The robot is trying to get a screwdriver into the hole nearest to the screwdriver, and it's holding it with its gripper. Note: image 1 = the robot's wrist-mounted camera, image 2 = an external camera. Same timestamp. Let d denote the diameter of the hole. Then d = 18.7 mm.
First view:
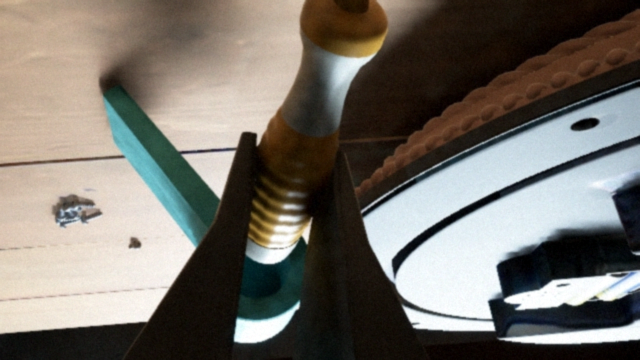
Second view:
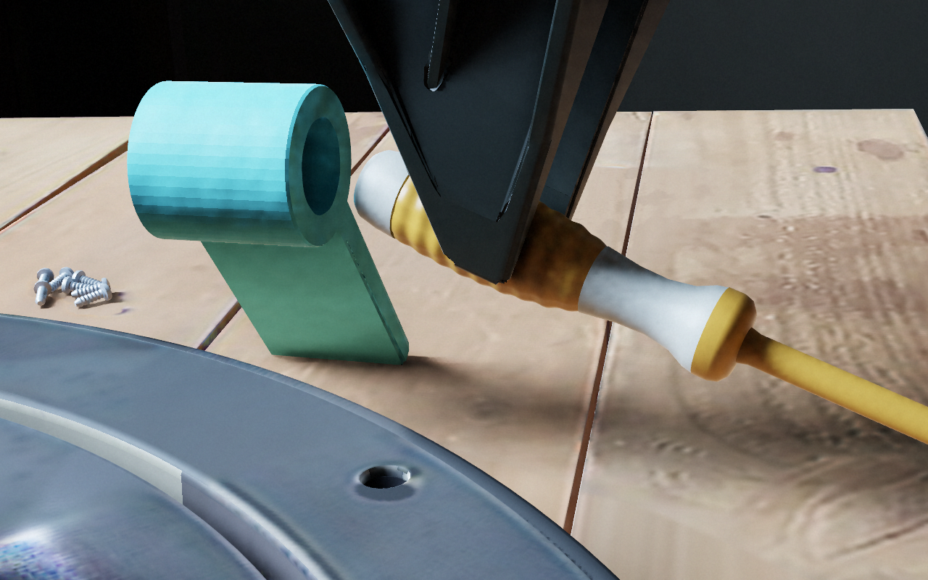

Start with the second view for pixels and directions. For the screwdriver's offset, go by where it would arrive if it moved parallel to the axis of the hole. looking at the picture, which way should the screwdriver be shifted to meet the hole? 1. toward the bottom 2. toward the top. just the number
2

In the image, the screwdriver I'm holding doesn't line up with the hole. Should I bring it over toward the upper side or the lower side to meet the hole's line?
upper

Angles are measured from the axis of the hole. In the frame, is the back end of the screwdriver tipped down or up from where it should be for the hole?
down

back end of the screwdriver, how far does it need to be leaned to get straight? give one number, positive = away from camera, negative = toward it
+3°
